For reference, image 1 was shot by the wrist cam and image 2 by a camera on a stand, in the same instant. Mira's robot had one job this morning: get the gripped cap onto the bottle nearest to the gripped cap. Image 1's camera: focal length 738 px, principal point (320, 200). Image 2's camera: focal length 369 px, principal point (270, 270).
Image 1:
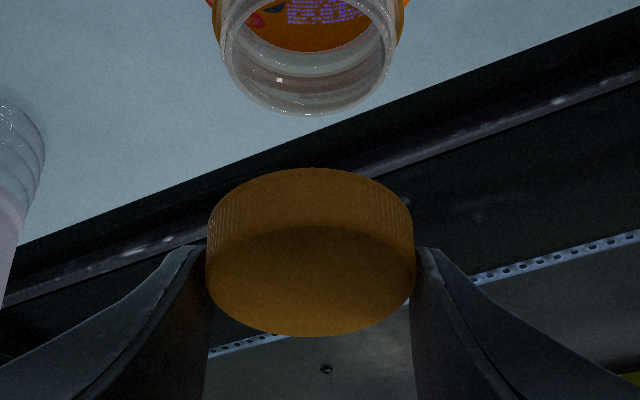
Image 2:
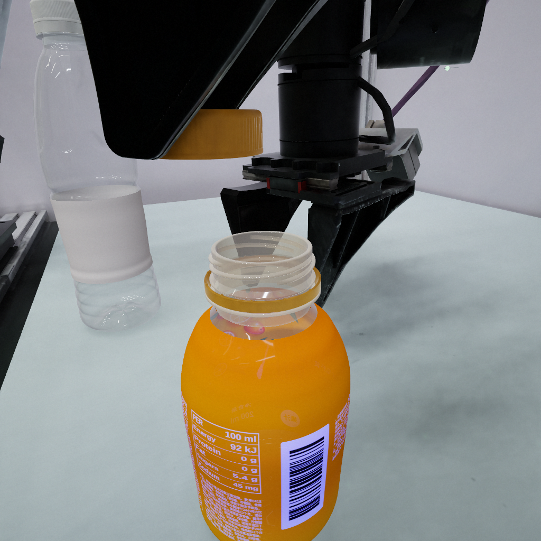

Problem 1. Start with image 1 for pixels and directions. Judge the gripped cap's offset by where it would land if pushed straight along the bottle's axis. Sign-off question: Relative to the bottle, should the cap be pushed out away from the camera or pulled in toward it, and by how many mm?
In toward the camera, 19 mm
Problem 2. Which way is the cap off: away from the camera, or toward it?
away
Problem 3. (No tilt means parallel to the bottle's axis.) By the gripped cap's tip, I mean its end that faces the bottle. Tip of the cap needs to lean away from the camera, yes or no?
No
